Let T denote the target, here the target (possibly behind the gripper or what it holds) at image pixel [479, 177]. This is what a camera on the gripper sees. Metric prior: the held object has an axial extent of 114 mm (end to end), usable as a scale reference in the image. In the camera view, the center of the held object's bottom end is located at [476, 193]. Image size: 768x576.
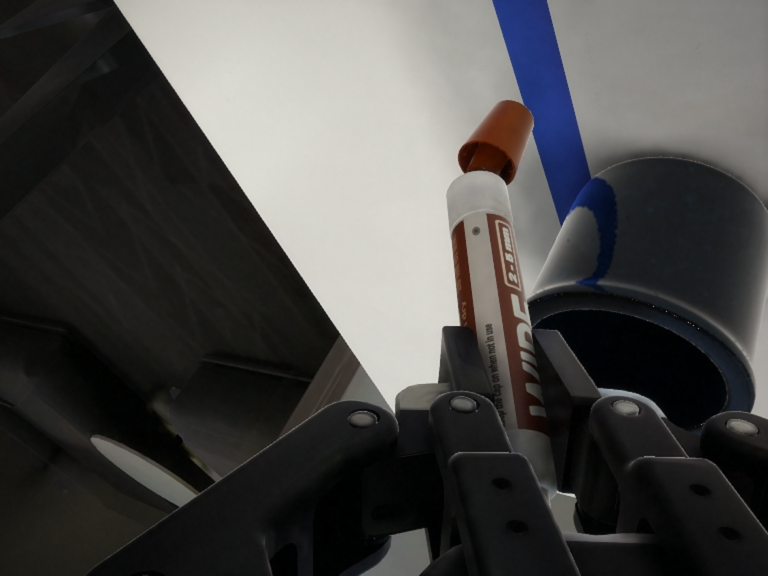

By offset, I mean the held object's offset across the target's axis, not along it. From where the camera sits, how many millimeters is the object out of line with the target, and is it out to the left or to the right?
1.7 mm, to the right
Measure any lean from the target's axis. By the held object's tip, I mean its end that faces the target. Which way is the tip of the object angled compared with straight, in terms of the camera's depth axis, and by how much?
Away from the camera, 12°
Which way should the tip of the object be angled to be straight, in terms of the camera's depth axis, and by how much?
Toward the camera, 12°
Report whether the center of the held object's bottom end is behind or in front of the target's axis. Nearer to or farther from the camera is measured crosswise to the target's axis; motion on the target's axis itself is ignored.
In front
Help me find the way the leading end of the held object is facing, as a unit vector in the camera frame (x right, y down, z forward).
[-0.01, -0.77, 0.63]
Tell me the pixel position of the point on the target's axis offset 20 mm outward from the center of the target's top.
[452, 223]
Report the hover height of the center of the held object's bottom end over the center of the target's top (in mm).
6.8 mm
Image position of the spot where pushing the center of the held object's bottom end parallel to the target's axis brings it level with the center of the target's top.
[485, 178]
